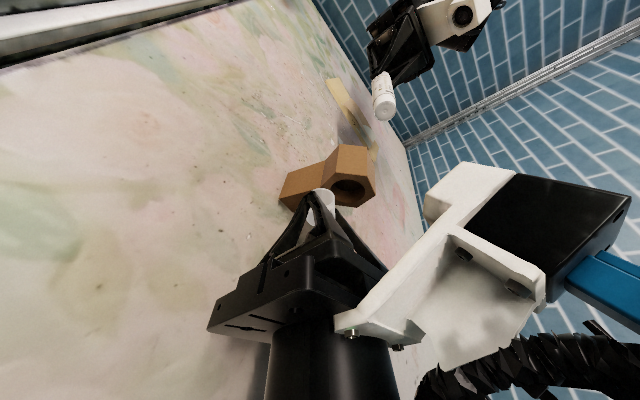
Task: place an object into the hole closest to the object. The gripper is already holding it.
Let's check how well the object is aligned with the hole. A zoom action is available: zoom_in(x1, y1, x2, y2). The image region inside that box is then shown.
zoom_in(260, 130, 390, 260)
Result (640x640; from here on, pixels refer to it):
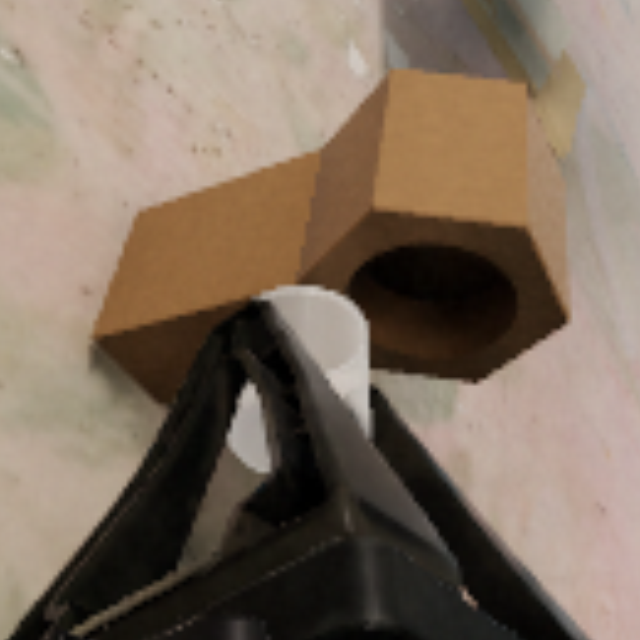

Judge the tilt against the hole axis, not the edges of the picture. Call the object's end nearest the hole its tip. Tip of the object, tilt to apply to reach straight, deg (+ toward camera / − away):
6°

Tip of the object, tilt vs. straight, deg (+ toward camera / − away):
-6°

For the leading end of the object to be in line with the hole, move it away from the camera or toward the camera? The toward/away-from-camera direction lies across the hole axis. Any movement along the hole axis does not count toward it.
toward

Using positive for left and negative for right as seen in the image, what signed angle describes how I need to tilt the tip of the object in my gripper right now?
-7°

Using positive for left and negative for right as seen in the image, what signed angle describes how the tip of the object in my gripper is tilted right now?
7°
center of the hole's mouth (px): (430, 304)
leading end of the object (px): (300, 334)
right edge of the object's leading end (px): (367, 337)
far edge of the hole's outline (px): (418, 356)
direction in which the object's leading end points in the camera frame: [0.02, -0.72, 0.70]
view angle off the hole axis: 48°
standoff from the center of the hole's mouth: 2.2 mm
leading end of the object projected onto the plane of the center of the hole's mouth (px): (302, 326)
